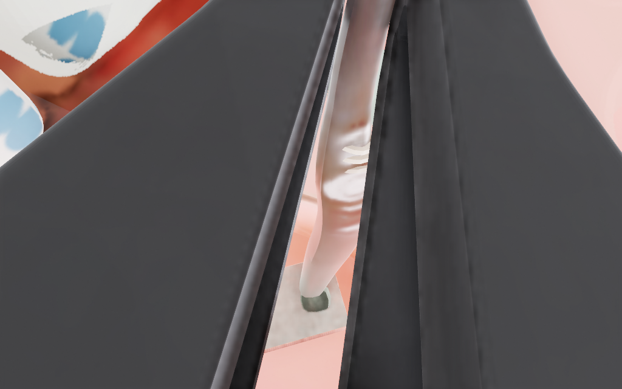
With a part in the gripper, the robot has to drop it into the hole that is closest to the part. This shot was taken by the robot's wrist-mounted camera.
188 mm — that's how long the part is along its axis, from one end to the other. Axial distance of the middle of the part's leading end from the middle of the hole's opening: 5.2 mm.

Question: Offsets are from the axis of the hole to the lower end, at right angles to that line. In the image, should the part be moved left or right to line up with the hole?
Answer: Right
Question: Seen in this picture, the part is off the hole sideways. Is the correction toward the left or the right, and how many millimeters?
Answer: Toward the right, 1.8 mm
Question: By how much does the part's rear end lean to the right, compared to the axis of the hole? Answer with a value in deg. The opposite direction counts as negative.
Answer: 1
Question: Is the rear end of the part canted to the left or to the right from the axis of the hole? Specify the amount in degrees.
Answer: right, 1°
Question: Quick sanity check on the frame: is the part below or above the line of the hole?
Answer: Above
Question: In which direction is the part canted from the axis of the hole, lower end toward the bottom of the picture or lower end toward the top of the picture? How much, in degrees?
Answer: down, 4°
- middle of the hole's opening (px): (315, 298)
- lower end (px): (311, 287)
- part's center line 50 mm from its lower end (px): (323, 247)
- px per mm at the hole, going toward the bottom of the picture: 2.9
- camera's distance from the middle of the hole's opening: 20.1 cm
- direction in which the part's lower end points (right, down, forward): [-0.07, 0.36, 0.93]
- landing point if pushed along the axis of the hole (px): (310, 289)
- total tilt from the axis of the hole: 4°
